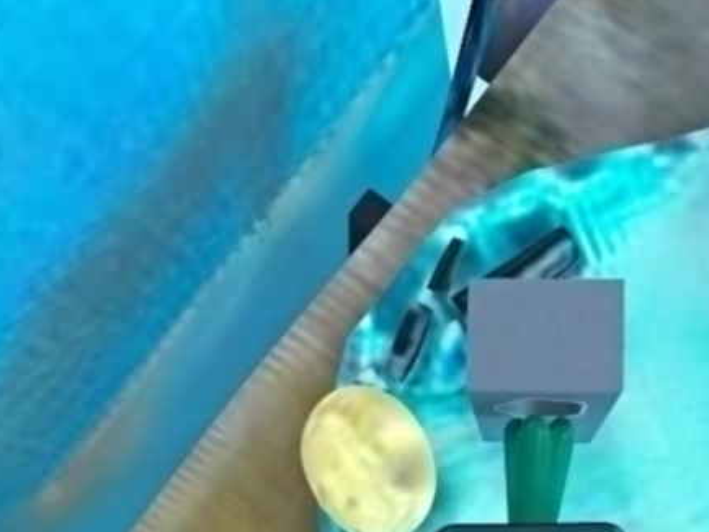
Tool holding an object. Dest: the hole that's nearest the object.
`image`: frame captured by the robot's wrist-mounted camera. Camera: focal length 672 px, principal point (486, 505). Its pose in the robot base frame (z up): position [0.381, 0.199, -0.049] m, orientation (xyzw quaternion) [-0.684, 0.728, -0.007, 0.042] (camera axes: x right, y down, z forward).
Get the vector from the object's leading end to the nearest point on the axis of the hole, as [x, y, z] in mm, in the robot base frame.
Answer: [0.0, -0.2, -2.7]
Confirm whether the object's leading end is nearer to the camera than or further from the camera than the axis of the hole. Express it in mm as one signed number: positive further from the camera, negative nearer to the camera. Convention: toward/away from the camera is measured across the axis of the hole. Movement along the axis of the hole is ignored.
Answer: -3
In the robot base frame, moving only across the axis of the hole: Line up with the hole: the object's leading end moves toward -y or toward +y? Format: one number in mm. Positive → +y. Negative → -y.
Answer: 0
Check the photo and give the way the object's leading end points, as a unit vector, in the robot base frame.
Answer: [0.99, -0.11, 0.00]
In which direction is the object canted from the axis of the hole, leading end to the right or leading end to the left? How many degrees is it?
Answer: Right, 1 degree
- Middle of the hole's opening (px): (542, 409)
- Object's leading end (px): (541, 418)
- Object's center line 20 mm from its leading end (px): (538, 499)
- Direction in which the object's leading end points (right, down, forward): [0.05, -1.00, 0.07]
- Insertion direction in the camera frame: [0.03, -1.00, 0.07]
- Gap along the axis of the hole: 3 mm
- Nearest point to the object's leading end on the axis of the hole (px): (542, 420)
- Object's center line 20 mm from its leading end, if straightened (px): (539, 499)
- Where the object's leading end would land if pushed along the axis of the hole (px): (541, 406)
